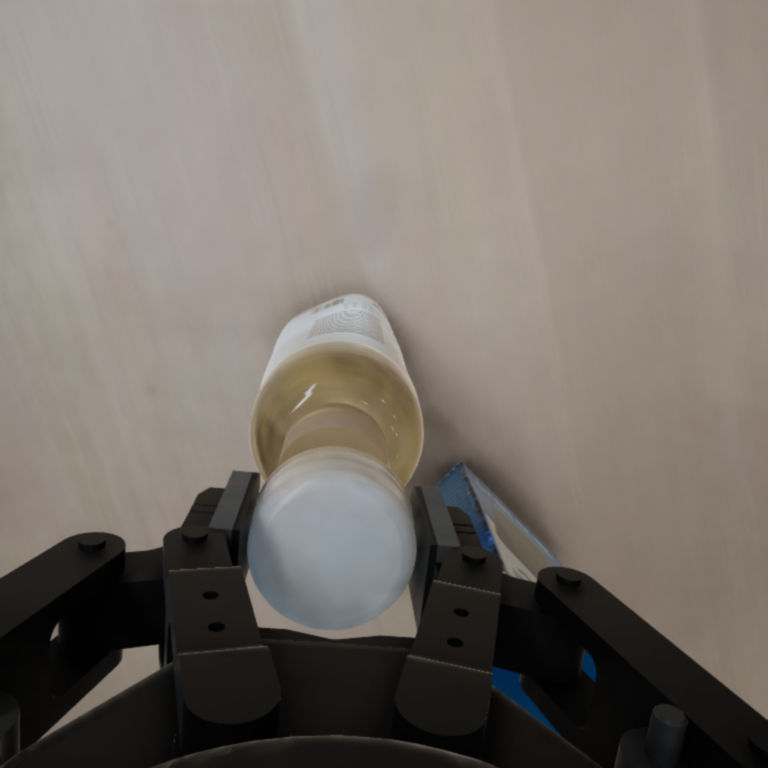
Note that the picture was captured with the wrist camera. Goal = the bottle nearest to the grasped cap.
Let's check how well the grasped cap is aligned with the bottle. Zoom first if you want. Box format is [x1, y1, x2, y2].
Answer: [160, 290, 510, 640]
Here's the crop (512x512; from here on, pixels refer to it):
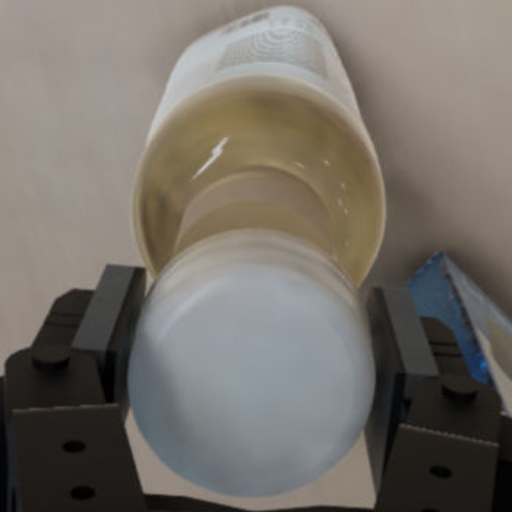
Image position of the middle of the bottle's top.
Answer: [253, 281]
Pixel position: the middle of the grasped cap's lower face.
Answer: [253, 341]
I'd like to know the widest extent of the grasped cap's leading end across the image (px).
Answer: 234
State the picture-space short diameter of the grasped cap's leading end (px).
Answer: 221
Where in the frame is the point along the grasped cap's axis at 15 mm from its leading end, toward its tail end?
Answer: [252, 374]
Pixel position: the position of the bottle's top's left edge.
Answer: [167, 275]
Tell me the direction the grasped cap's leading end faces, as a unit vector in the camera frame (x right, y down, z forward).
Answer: [-0.05, -0.17, 0.98]
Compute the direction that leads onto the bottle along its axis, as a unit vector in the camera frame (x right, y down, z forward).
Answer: [-0.04, -0.26, 0.96]
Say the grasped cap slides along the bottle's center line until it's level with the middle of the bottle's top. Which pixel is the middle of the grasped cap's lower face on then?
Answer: [258, 267]
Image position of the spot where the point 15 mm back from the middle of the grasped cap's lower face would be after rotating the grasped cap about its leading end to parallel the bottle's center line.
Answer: [251, 381]
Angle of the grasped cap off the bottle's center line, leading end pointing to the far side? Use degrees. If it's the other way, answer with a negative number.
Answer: 5
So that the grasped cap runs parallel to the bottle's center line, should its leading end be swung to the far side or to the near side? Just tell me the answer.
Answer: near side
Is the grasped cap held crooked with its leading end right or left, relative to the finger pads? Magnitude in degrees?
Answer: 1 deg right
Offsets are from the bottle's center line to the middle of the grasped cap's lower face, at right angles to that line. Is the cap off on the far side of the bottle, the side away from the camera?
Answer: No
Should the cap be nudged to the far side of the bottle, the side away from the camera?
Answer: Yes
